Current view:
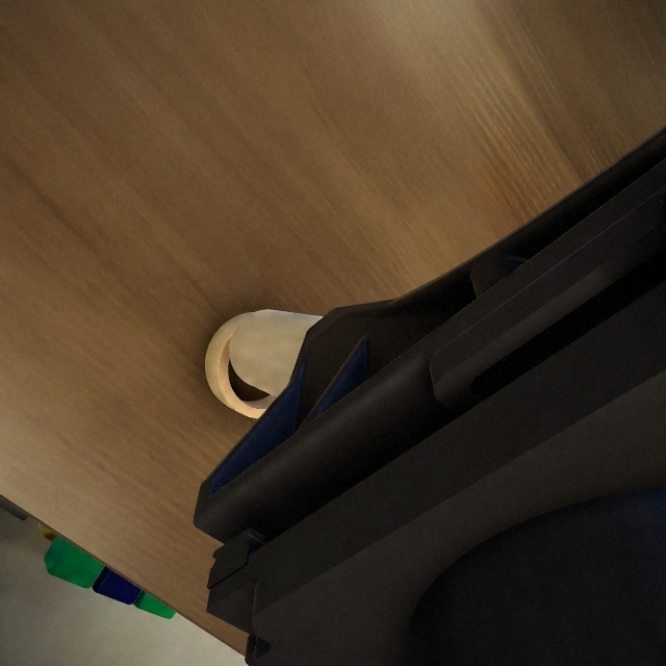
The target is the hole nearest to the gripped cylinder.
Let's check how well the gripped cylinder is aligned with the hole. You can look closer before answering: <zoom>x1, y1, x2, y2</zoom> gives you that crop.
<zoom>170, 240, 370, 440</zoom>
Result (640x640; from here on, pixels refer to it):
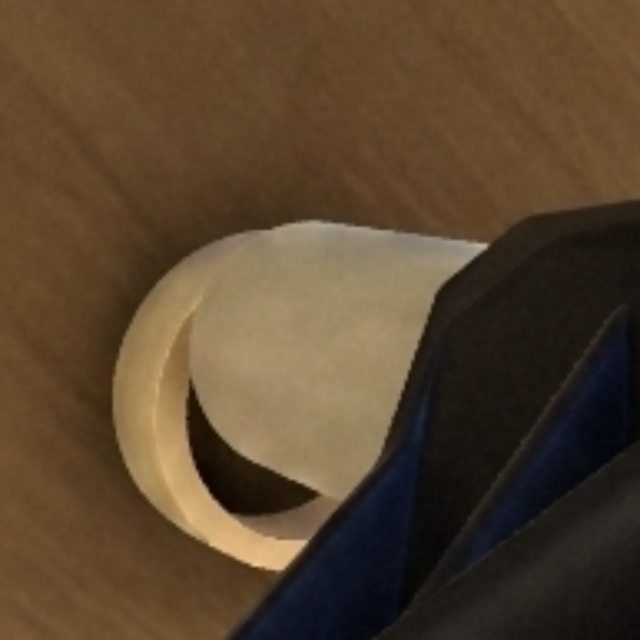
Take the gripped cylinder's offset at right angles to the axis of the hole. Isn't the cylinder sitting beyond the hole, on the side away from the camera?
No
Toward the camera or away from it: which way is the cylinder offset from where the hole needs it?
Toward
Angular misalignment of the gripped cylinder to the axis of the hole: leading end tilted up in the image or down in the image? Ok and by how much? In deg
0 degrees
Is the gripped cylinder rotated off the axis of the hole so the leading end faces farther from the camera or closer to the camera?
Farther
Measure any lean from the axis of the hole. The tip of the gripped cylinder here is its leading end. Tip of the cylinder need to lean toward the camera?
Yes
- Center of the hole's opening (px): (314, 407)
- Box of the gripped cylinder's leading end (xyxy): [188, 221, 422, 472]
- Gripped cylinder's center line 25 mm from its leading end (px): (391, 373)
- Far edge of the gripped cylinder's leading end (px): (415, 386)
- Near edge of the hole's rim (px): (195, 366)
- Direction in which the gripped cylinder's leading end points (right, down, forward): [-0.44, -0.09, 0.89]
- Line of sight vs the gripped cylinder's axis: 22 degrees
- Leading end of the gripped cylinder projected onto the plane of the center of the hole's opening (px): (284, 339)
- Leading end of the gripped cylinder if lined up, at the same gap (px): (338, 416)
